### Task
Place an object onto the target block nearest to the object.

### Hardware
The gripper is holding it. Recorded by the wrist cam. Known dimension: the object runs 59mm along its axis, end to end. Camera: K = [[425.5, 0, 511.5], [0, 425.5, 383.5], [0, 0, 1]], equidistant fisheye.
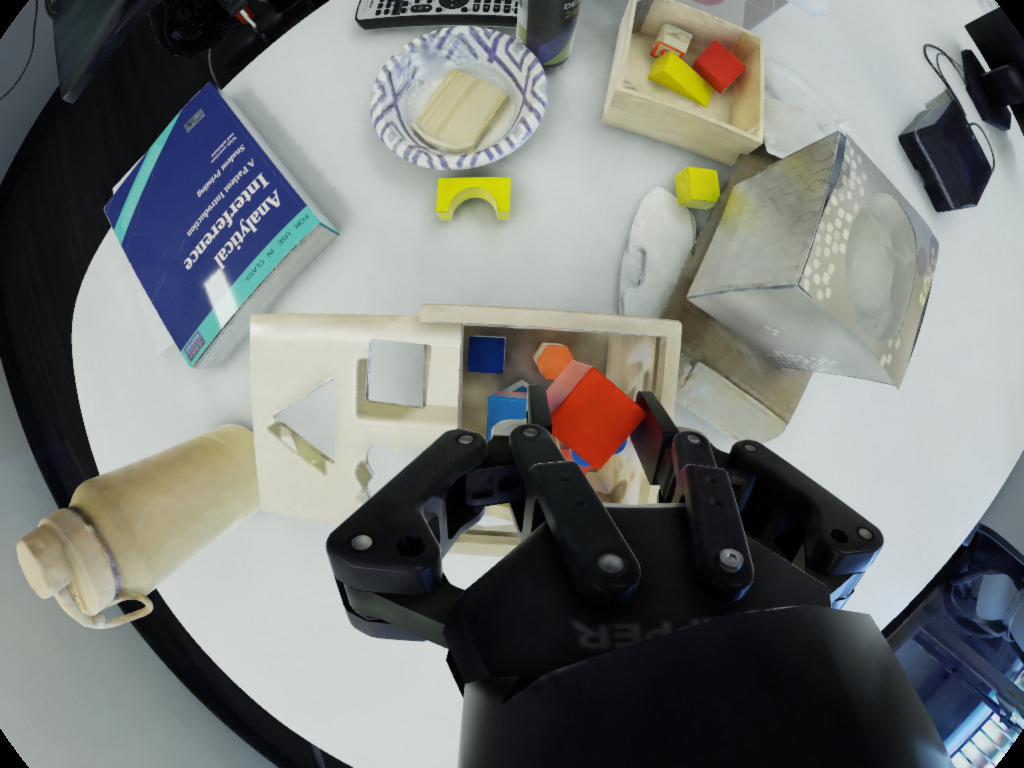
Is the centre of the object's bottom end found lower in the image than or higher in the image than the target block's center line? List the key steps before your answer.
Leading end at (575, 398), target block at (556, 362)
Gap along the axis ≈ 84.0 mm
Pushed straight on, it lands at (558, 379)
Its miss has a component of 16.3 px toward the bottom of the picture
Scale that way ≈ 1.42 px/mm
Offset = 16.3 / 1.42 = 11.5 mm
Answer: Lower
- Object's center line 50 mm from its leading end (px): (594, 415)
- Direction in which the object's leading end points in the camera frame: [0.00, -0.10, 0.99]
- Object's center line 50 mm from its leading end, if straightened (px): (594, 419)
